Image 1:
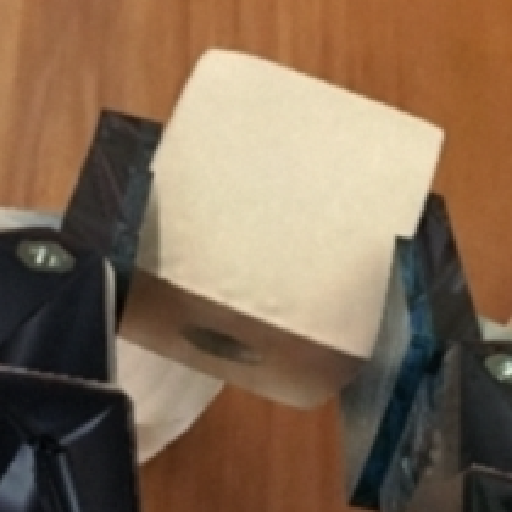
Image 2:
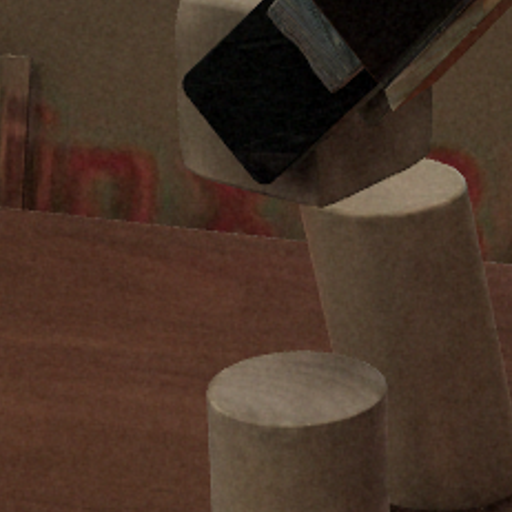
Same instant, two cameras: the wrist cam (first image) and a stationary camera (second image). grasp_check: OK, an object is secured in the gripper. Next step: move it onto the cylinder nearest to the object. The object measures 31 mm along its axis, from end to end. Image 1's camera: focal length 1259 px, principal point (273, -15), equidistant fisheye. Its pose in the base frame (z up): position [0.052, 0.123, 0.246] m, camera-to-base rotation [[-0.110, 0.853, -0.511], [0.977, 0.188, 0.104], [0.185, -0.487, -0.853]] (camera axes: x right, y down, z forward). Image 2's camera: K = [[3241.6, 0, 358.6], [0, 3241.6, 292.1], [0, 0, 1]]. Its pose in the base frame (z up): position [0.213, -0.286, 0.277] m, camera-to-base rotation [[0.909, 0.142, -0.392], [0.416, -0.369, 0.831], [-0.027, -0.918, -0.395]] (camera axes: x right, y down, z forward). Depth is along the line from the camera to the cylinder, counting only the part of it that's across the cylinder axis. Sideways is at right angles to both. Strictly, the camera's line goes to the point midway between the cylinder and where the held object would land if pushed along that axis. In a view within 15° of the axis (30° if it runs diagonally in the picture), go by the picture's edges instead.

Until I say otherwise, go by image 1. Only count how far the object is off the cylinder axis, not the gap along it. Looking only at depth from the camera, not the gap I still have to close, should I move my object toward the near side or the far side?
Toward the near side.
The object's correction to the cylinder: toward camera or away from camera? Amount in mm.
Toward camera, 4.0 mm.
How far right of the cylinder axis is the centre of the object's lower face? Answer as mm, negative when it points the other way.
8.2
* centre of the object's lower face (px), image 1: (240, 271)
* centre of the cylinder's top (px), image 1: (144, 332)
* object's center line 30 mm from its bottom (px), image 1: (289, 190)
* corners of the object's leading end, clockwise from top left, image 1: (176, 132), (379, 216), (309, 416), (91, 327)
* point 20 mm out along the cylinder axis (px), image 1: (157, 298)
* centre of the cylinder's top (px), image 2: (296, 386)
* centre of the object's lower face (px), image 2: (305, 166)
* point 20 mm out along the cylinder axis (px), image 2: (292, 271)
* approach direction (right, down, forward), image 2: [0.03, 0.92, 0.39]
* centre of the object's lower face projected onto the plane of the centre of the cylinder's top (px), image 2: (312, 363)
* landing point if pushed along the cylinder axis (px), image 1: (204, 333)
